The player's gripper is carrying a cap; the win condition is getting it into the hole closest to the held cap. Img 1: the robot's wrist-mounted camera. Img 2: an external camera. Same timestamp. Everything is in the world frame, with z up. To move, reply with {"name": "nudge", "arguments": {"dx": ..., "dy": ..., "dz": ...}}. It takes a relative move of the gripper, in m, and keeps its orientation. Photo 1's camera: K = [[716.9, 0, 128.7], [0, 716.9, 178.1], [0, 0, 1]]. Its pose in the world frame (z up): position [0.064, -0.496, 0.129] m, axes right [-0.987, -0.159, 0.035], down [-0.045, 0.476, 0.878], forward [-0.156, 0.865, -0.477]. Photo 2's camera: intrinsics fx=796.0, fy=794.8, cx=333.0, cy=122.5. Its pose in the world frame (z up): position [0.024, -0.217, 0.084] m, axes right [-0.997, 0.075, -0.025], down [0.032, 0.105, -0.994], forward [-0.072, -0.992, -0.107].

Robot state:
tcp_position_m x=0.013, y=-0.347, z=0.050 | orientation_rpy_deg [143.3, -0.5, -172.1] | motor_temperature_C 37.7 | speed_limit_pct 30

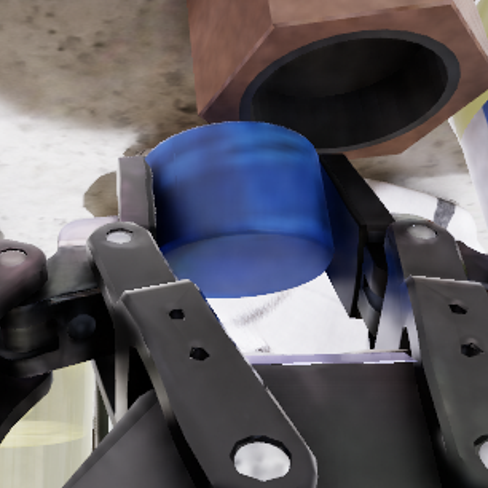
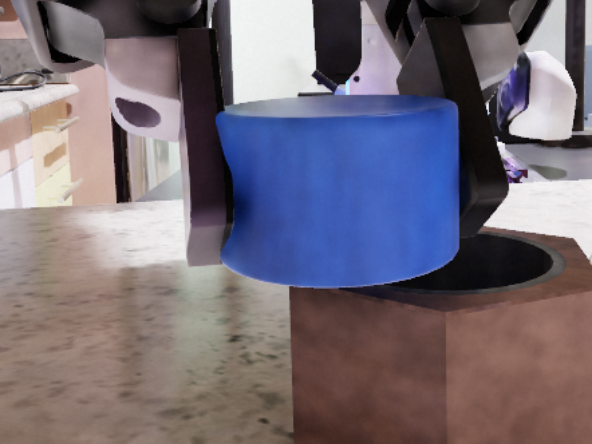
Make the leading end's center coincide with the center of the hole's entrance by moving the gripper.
{"name": "nudge", "arguments": {"dx": -0.023, "dy": -0.020, "dz": -0.007}}
